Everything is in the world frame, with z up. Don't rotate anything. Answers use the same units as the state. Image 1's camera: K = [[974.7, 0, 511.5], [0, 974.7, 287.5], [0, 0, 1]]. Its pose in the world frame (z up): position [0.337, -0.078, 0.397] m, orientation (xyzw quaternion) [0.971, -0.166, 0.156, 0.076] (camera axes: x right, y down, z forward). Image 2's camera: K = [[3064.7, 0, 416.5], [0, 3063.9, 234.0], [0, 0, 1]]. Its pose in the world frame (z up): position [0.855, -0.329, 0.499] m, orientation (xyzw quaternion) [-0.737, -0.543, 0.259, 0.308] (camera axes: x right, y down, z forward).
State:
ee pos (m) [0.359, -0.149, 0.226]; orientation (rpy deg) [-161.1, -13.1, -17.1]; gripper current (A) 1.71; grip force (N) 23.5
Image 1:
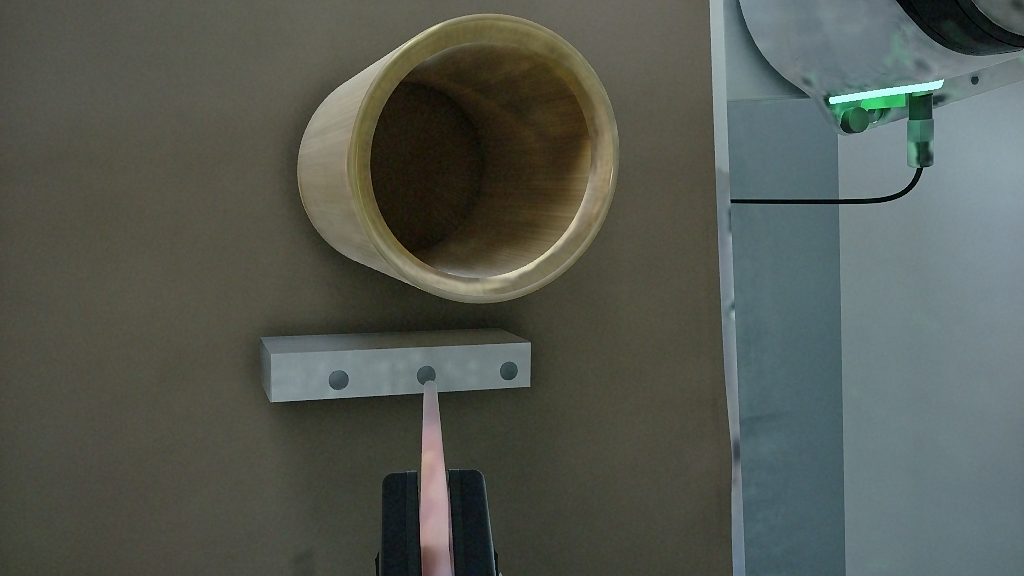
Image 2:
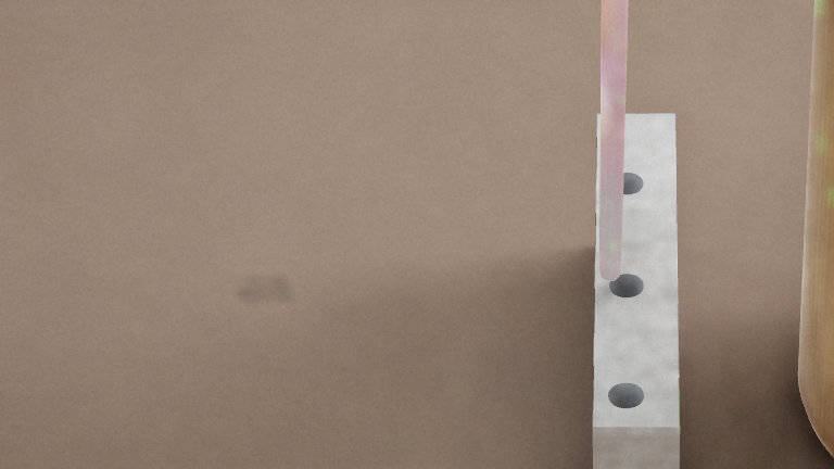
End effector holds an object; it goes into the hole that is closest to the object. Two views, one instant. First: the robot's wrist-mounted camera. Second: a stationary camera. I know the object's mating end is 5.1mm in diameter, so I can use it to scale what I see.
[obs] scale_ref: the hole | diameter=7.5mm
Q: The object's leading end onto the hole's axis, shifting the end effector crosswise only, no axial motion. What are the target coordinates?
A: [0.359, -0.145, 0.226]
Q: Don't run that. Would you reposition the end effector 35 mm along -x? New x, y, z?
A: [0.324, -0.149, 0.226]
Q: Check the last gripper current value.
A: 1.71 A
